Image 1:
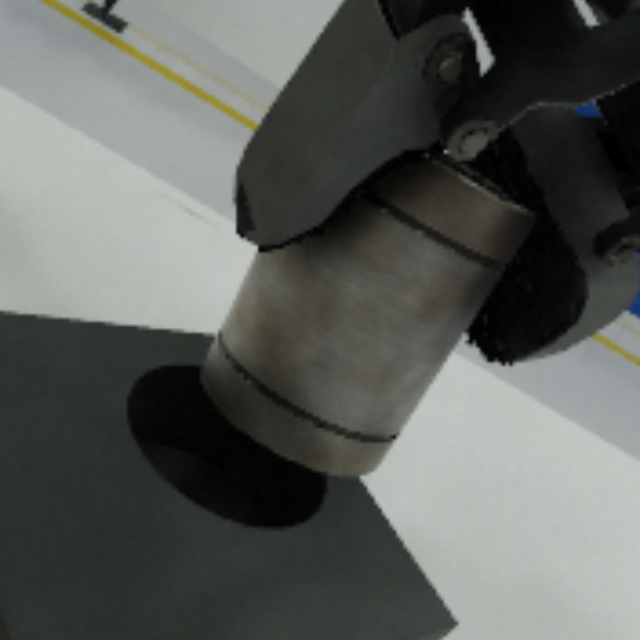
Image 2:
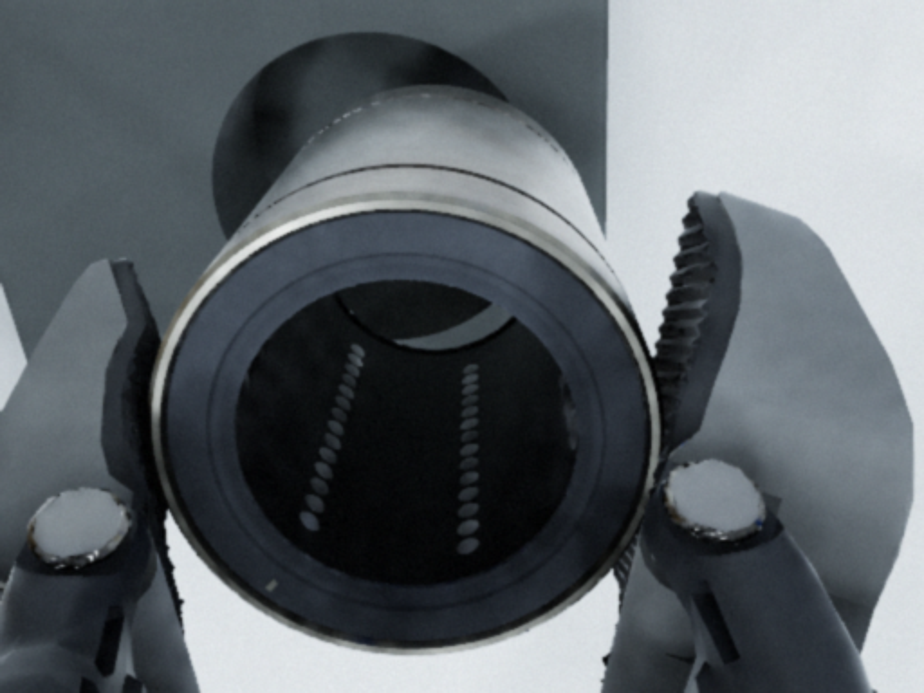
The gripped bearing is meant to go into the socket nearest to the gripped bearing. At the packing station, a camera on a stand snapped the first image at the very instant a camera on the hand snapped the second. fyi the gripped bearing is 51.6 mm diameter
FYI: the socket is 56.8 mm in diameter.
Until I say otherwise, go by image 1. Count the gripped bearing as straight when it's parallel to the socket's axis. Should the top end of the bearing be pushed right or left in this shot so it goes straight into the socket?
Right.

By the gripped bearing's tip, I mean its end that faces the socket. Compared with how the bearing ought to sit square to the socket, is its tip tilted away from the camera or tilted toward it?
Toward it

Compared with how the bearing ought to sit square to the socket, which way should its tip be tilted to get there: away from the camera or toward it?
Away from the camera

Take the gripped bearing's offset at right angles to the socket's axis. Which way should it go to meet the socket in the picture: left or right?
Left

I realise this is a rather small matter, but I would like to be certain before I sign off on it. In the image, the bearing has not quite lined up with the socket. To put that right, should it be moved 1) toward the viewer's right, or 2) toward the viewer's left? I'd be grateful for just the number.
2

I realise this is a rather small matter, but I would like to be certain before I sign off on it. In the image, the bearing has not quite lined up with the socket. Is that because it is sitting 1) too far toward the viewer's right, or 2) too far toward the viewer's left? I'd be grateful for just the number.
1

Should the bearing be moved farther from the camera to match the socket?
No

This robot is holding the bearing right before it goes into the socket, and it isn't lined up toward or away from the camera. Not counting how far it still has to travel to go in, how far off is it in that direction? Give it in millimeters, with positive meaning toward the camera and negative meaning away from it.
-7 mm
